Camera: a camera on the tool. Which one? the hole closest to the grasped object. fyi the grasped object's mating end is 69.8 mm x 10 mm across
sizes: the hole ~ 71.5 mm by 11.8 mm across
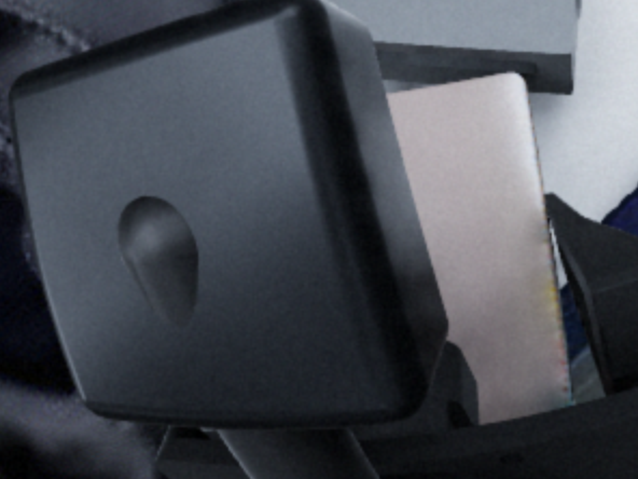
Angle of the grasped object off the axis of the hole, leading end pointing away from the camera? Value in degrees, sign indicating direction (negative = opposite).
+6

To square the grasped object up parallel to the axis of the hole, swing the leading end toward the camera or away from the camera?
toward

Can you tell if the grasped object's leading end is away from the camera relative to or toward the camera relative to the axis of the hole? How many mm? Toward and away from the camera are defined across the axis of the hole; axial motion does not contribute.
Can't tell exactly from this view: probably between 7 mm toward and 3 mm away. I'd look again from closer, or from another side.

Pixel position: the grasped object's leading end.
(431, 89)

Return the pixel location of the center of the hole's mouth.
(443, 61)

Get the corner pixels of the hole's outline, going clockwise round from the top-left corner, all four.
(352, 48), (536, 61), (538, 73), (363, 60)

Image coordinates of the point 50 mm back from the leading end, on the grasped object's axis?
(444, 223)

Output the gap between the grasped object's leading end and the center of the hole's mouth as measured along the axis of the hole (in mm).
12 mm

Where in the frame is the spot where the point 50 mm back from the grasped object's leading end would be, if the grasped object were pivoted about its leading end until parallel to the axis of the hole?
(405, 222)

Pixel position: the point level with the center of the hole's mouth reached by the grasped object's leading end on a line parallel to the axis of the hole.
(437, 59)

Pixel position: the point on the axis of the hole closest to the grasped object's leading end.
(437, 92)
